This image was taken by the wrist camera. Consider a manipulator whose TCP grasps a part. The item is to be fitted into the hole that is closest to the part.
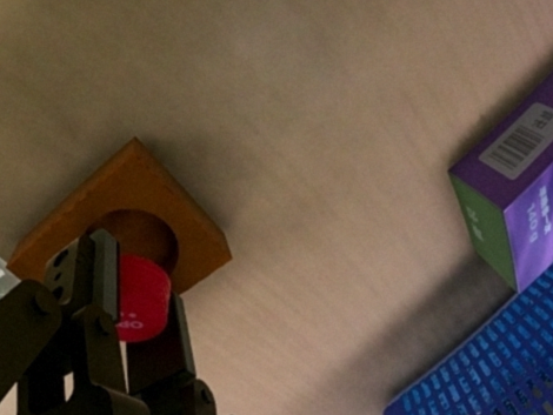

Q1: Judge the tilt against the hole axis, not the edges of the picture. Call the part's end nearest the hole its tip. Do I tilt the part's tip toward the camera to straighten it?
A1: No.
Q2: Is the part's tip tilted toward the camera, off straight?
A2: Yes.
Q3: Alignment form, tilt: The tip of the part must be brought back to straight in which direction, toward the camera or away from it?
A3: The tip must be brought back 14.9° away from the camera.
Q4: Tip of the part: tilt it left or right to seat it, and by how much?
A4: Left by 4.0°
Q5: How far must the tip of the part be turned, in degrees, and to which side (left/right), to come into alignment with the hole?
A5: 4.0 degrees, left
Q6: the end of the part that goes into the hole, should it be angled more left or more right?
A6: left
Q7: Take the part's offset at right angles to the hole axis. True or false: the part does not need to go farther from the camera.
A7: True
